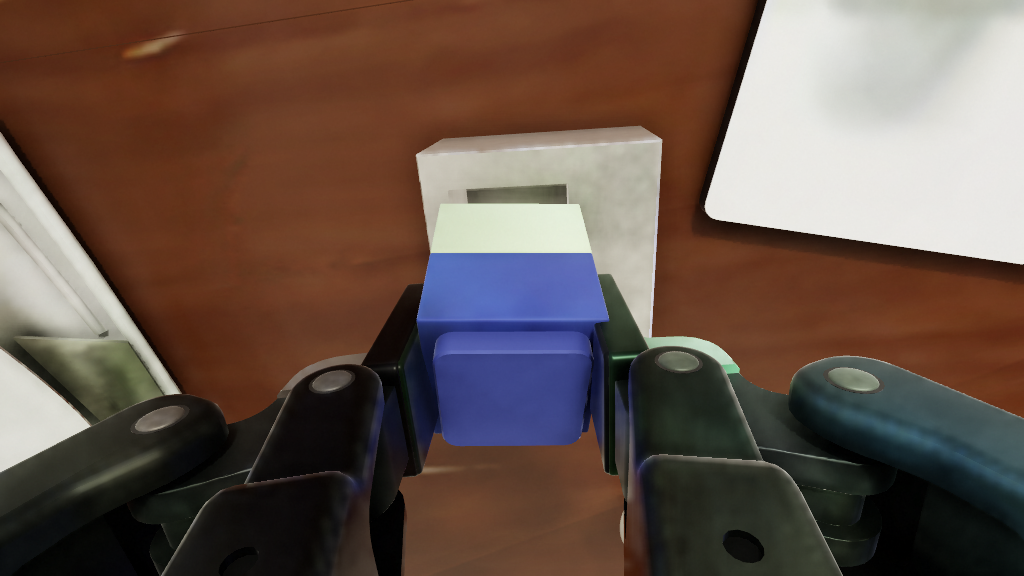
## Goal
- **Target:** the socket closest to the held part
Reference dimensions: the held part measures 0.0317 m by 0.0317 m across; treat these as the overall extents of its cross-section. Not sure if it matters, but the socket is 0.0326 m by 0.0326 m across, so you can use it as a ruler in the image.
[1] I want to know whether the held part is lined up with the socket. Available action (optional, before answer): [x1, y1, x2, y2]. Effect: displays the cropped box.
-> [300, 100, 700, 500]
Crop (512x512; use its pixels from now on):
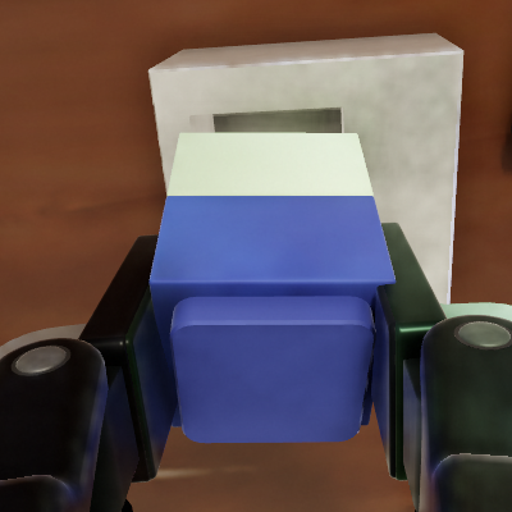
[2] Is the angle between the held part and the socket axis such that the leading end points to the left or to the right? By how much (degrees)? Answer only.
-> left, 9°
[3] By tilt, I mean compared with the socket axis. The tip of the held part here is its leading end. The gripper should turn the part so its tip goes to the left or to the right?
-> So the tip goes to the right.
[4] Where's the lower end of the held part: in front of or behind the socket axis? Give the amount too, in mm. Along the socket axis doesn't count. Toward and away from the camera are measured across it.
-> in front, 2.0 mm
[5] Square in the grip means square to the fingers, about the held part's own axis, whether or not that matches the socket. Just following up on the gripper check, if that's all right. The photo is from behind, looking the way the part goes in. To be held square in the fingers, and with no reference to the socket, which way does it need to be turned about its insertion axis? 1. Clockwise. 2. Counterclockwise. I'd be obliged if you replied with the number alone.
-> 2
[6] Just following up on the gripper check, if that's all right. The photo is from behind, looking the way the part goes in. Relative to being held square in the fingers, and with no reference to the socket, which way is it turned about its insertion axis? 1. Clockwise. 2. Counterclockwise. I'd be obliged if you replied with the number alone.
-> 1
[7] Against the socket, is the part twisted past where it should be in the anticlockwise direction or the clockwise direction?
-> clockwise
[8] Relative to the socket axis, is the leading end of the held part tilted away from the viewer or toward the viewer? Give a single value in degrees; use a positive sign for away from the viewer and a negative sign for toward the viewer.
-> -13
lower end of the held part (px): (268, 204)
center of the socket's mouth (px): (270, 184)
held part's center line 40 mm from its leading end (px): (271, 367)
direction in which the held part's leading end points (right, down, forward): [-0.02, -0.63, 0.78]
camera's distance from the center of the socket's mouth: 13.5 cm
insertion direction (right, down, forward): [0.08, -0.41, 0.91]
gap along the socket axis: 16.9 mm
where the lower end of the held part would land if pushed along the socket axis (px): (274, 177)
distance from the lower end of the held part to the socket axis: 2.0 mm
